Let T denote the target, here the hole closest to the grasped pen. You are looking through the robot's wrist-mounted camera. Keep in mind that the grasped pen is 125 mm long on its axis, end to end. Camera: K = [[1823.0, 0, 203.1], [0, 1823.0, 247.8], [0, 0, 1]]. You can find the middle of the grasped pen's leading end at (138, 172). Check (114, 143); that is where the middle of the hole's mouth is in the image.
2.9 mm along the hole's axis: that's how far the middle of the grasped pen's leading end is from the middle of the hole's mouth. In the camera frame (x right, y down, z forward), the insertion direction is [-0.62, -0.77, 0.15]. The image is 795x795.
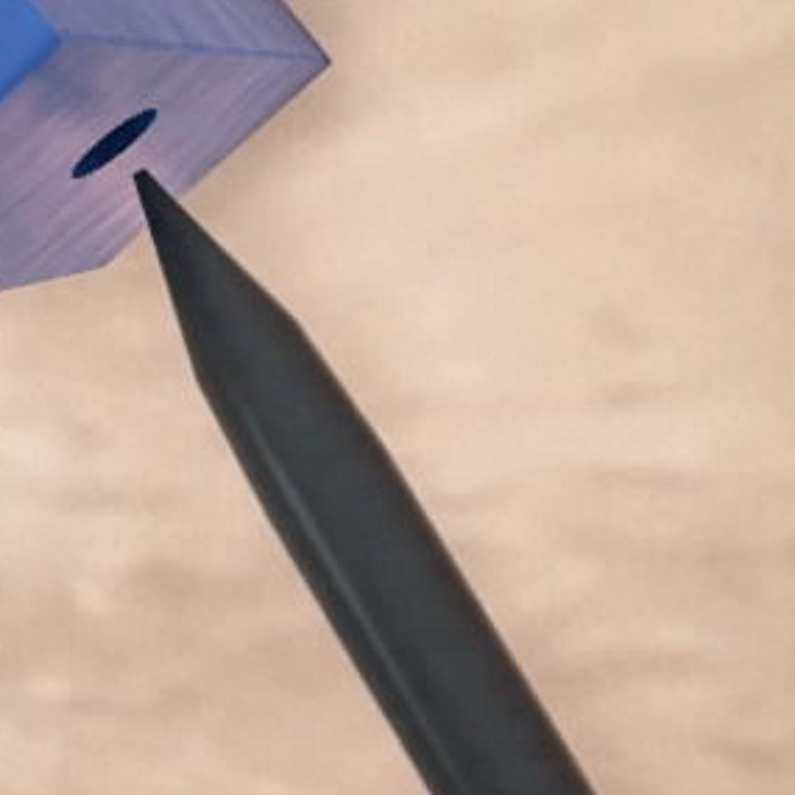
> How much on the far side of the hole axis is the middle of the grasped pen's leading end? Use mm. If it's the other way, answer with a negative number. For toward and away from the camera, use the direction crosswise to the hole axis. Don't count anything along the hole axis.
-2
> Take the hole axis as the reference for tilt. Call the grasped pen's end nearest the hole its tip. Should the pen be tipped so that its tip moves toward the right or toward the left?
Its tip should move toward the left.
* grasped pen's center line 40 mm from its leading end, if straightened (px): (524, 655)
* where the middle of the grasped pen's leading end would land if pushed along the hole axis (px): (111, 138)
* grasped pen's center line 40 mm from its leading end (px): (457, 703)
